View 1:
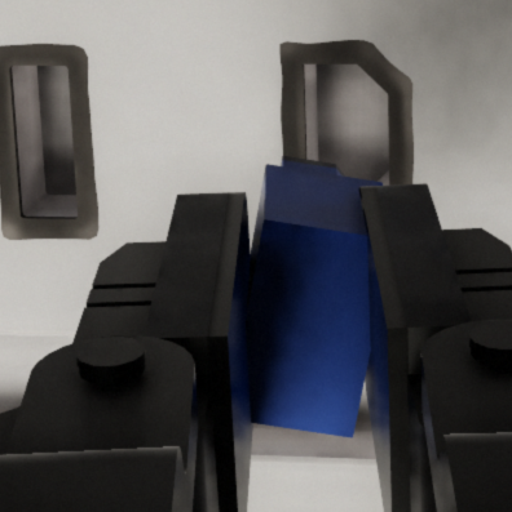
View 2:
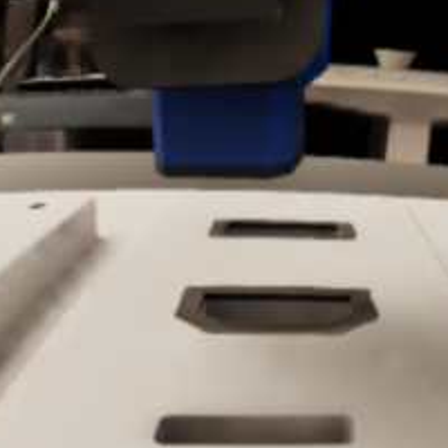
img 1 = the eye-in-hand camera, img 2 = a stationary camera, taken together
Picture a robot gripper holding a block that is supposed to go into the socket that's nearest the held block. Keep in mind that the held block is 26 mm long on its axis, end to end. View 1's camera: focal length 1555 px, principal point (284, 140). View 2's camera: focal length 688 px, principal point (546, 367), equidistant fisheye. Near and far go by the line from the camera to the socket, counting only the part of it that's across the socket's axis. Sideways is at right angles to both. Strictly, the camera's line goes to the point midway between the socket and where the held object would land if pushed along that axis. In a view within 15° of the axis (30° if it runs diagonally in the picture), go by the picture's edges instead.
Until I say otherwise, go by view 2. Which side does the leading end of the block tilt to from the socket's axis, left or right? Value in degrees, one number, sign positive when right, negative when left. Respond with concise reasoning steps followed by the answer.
Leading end at (227, 166)
10 mm back along its center line: (225, 79)
If it were straight, that would be at (232, 78)
The difference has a component of 7.1 px left
At about 8.93 px/mm, that's 7.1 / 8.93 = 0.8 mm
Its rear end leans asin(0.8 / 10) = 5° that way, so its leading end points right
Final answer: 5
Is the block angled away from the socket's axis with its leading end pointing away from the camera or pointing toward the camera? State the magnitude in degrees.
8° away
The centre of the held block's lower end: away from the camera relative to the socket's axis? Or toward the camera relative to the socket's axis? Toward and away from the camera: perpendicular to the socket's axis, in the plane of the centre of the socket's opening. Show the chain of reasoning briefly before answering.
View 2: leading end at (227, 166), socket at (274, 307)
View 1: leading end at (305, 230), socket at (346, 141)
Let g be the gap along the axis, d the offset away from view 2's camera, and s the offset to the right in view 2
s ≈ -6.0 mm
In view 2 it looks 15.8 mm out along the axis: 0.94 g + 0.35 d + 0.01 s = 15.8
In view 1 it looks 0.0 mm across the axis (right is positive): -0.87 d - 0.49 s = 0.0
Solving: g = 15.6 mm, d = 3.4 mm
Final answer: away
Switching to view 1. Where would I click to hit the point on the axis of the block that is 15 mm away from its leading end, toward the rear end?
(307, 284)
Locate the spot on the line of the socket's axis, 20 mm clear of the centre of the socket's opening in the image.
(325, 186)
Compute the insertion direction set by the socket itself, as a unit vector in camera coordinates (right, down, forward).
[0.15, -0.24, 0.96]
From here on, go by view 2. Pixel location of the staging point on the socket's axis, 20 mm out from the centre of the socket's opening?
(282, 134)
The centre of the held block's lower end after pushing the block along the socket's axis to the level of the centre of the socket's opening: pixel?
(225, 298)
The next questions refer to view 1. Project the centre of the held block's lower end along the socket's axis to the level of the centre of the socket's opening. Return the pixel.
(323, 191)
